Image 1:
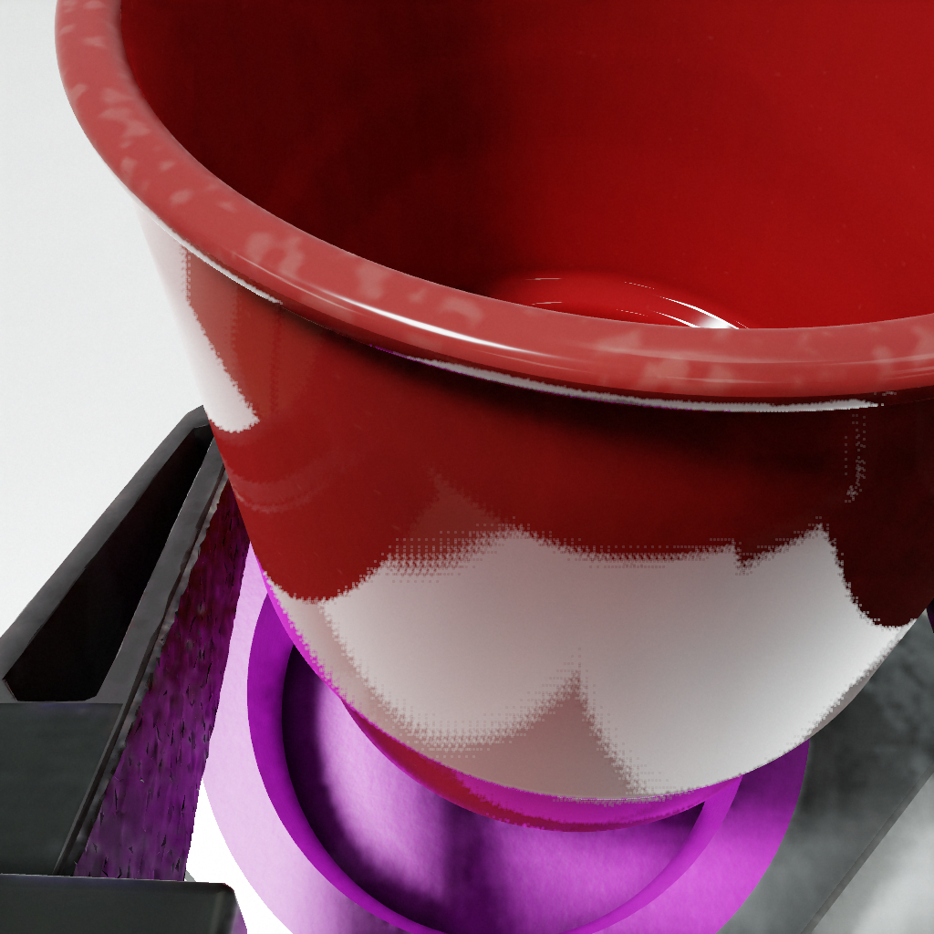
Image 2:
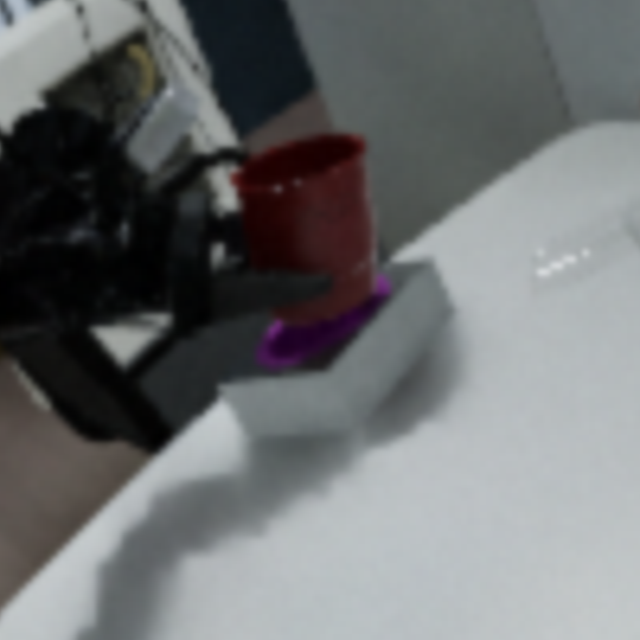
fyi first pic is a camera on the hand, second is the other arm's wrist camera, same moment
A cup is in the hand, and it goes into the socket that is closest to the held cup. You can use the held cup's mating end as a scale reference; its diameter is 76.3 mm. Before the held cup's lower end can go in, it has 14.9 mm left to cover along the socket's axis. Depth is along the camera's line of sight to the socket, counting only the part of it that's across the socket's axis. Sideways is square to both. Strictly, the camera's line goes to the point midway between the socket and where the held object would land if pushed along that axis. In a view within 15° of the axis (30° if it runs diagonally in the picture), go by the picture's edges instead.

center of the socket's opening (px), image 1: (498, 667)
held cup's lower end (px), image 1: (560, 587)
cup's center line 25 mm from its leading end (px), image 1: (576, 482)
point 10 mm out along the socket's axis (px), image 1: (498, 653)
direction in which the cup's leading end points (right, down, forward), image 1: [0.00, 0.60, 0.80]
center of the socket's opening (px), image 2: (321, 319)
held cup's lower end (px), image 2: (323, 297)
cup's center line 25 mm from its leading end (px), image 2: (316, 259)
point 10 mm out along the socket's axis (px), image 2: (314, 306)
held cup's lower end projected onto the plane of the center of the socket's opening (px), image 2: (333, 318)
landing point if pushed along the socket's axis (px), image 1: (555, 614)

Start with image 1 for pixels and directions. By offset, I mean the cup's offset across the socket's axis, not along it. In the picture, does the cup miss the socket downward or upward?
It misses upward in the picture.

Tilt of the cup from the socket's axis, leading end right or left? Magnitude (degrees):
2° left

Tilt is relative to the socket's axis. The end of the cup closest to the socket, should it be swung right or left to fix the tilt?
It should be swung right.

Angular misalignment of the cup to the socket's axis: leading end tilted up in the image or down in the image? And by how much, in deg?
14° down

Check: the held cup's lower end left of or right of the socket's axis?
right

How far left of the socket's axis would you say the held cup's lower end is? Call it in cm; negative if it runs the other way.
-0.89
